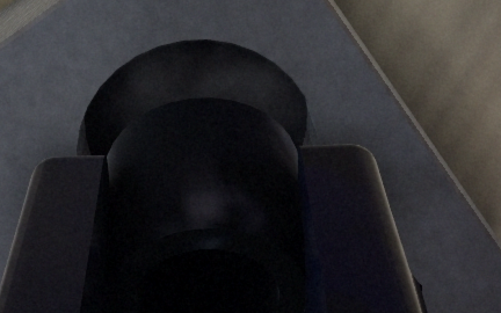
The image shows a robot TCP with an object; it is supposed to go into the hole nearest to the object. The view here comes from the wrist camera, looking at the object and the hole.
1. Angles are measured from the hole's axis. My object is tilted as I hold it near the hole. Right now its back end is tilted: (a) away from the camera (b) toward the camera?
a

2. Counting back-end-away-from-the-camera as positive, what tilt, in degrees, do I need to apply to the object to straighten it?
-17.9 degrees

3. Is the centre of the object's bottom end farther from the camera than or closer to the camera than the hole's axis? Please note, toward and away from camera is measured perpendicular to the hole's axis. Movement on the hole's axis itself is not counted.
farther

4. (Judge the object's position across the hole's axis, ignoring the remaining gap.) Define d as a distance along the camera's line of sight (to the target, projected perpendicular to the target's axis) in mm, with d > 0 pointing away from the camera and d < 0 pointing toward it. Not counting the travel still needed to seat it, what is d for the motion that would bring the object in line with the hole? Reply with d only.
-0.6

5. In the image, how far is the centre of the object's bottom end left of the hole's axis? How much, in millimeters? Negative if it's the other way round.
-0.3
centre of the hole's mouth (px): (198, 155)
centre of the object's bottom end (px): (202, 174)
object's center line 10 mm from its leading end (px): (204, 243)
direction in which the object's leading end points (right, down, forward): [-0.02, -0.60, 0.80]
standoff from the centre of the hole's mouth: 3.6 mm
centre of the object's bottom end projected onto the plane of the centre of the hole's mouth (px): (201, 160)
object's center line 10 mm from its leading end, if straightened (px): (204, 217)
